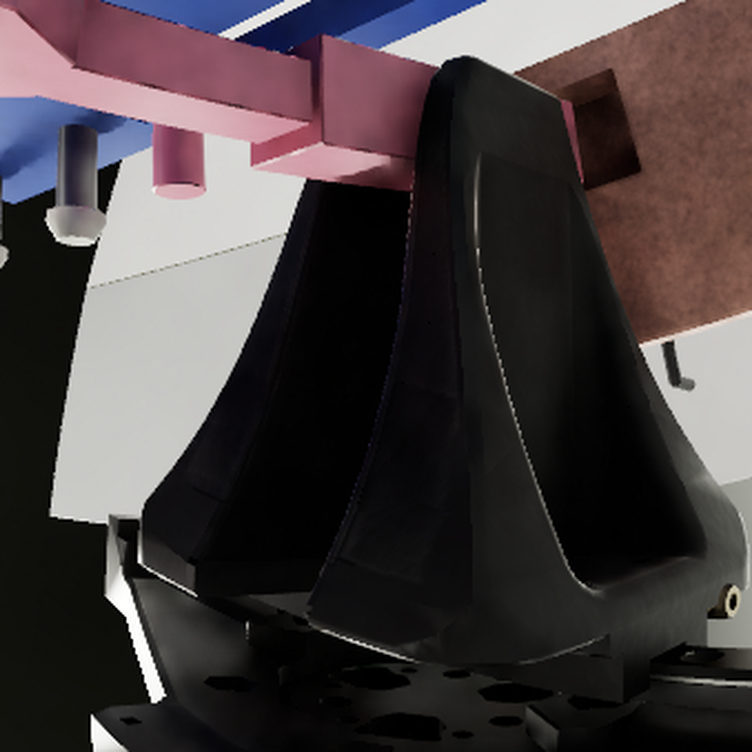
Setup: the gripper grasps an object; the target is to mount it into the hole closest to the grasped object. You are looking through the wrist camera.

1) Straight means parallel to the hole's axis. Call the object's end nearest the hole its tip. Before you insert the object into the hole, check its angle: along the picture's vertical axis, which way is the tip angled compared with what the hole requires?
Up

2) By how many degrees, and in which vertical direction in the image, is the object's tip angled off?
10° up

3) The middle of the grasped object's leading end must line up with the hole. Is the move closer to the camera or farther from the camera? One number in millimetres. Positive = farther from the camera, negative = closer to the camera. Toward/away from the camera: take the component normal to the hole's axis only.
-2

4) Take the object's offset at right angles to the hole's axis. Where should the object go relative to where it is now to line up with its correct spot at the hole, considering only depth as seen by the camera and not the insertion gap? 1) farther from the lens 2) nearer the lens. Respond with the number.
2

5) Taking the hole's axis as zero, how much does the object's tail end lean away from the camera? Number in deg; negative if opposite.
10

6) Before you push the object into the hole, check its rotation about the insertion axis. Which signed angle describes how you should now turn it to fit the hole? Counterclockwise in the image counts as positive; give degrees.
+7°

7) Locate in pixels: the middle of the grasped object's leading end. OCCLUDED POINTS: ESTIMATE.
x=540, y=153

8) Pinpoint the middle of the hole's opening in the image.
x=570, y=139

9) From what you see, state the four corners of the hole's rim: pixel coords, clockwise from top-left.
x=505, y=109, x=612, y=67, x=642, y=171, x=527, y=210

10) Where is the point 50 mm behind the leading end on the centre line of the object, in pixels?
x=296, y=106

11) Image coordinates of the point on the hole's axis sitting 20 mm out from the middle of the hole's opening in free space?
x=520, y=113

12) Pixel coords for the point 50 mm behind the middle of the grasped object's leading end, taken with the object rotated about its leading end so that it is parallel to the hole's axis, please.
x=363, y=69

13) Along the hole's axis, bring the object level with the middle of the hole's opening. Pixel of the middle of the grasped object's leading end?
x=551, y=158

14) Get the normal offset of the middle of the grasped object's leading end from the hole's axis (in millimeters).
5 mm
